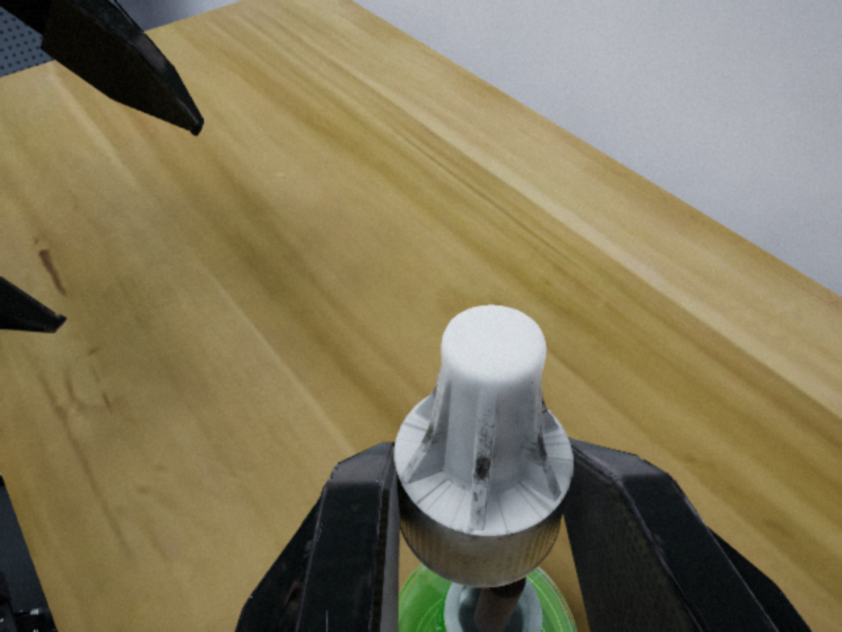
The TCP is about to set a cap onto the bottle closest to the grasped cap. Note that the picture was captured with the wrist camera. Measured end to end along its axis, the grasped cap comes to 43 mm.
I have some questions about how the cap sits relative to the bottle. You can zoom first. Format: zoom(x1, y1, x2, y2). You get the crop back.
zoom(310, 372, 570, 632)
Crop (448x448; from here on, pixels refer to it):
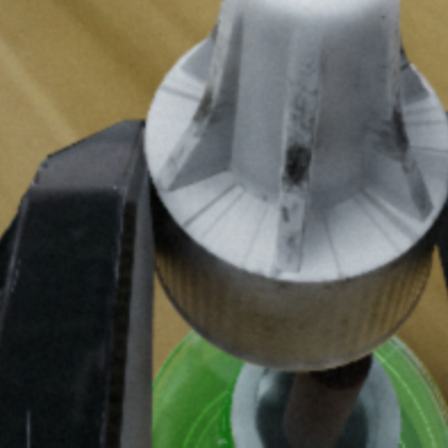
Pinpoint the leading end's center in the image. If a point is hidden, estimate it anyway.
[289, 229]
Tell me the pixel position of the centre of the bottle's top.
[338, 351]
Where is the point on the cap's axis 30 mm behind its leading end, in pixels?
[307, 45]
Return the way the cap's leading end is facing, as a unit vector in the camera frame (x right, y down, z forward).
[0.02, 0.72, 0.70]
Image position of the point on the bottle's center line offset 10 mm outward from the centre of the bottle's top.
[350, 319]
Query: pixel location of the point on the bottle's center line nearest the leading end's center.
[346, 330]
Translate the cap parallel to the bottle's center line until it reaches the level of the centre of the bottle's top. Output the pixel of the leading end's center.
[284, 254]
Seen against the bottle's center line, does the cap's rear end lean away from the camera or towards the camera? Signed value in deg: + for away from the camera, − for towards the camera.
+6
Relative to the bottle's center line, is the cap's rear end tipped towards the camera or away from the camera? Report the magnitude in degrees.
away, 6 degrees
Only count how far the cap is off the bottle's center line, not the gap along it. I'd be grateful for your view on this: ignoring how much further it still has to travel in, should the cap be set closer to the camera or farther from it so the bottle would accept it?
closer
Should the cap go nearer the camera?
Yes
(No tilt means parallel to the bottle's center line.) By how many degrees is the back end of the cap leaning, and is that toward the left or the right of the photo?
3°, toward the left.
